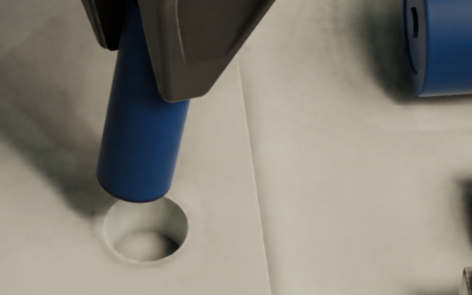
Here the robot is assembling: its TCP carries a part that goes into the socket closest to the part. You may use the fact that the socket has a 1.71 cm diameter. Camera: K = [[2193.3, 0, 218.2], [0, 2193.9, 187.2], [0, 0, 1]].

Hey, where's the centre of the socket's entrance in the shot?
(145, 226)
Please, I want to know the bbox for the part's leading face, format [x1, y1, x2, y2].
[95, 149, 171, 204]
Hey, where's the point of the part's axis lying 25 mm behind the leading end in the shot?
(152, 86)
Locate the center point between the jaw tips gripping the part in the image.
(153, 72)
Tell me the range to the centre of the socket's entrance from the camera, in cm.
45.3 cm
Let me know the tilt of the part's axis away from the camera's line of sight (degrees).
45 degrees
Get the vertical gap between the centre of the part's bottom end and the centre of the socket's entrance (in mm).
14 mm
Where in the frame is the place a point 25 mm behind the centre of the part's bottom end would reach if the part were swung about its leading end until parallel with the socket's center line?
(132, 98)
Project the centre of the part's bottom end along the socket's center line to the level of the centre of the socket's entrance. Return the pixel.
(134, 216)
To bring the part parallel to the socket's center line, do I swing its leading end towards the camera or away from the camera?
Away
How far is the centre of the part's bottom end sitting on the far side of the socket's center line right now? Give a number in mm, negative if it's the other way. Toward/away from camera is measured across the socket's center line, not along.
+3
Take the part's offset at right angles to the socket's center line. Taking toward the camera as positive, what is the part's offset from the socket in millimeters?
-3 mm
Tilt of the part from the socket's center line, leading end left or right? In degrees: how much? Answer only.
Left, 9 degrees
